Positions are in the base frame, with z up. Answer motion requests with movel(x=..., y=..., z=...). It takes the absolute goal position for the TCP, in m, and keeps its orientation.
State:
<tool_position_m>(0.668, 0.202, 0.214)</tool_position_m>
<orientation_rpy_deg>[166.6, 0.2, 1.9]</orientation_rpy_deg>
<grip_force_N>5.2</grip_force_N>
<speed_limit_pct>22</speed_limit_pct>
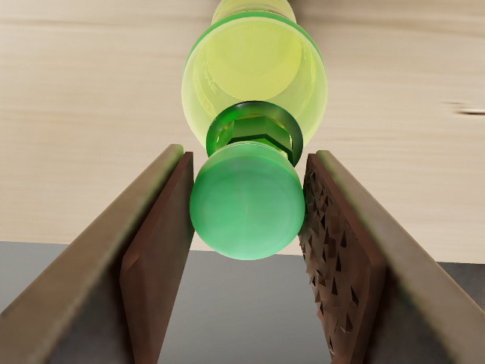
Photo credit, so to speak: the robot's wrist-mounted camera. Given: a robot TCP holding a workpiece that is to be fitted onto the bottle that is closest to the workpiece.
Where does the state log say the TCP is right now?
(0.668, 0.202, 0.214)

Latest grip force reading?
5.2 N

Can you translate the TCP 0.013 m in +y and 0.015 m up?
movel(x=0.668, y=0.215, z=0.229)
